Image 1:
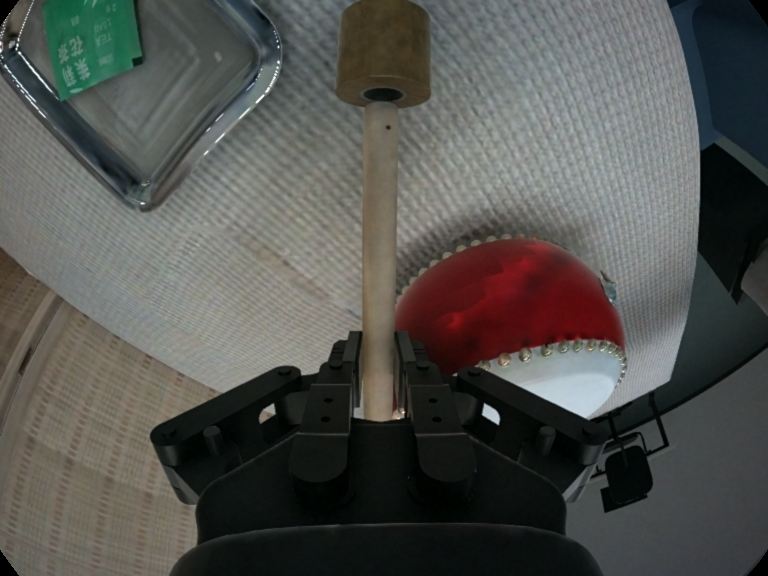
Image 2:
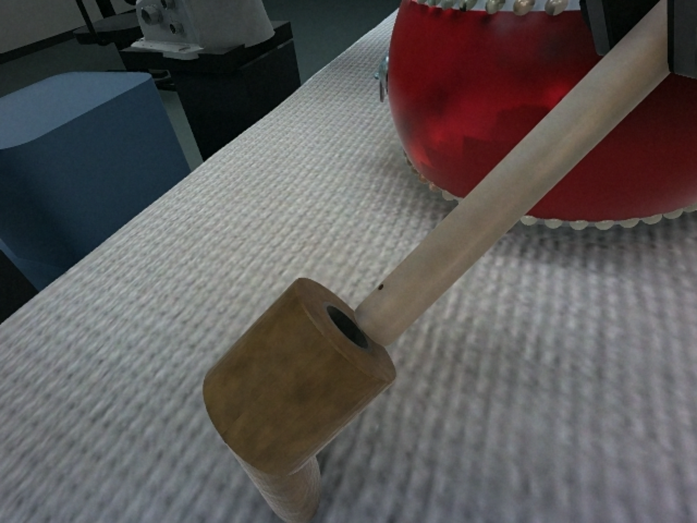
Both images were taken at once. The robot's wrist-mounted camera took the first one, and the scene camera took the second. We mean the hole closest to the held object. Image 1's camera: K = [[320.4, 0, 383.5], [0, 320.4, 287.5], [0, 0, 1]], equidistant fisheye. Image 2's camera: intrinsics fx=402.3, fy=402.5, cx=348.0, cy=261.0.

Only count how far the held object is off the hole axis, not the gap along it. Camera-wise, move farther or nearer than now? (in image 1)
Nearer
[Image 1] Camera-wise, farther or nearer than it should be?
Farther
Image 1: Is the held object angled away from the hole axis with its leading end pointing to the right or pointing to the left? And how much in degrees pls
left, 1°
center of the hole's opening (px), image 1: (383, 94)
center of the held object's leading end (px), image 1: (381, 105)
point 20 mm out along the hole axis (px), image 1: (382, 137)
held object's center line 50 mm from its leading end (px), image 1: (379, 211)
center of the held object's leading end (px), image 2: (368, 331)
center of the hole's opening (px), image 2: (347, 326)
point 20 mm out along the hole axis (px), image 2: (395, 279)
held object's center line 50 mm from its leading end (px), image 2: (486, 213)
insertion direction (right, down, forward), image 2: [-0.69, 0.70, 0.15]
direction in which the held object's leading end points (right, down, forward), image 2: [-0.69, 0.71, 0.15]
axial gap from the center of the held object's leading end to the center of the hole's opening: 2.2 mm
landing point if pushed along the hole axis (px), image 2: (363, 335)
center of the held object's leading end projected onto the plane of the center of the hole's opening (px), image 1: (381, 101)
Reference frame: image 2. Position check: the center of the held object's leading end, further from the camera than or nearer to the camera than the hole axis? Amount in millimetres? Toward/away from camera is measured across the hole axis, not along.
further, 6.2 mm
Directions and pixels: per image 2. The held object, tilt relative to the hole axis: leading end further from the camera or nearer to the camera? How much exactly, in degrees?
0°
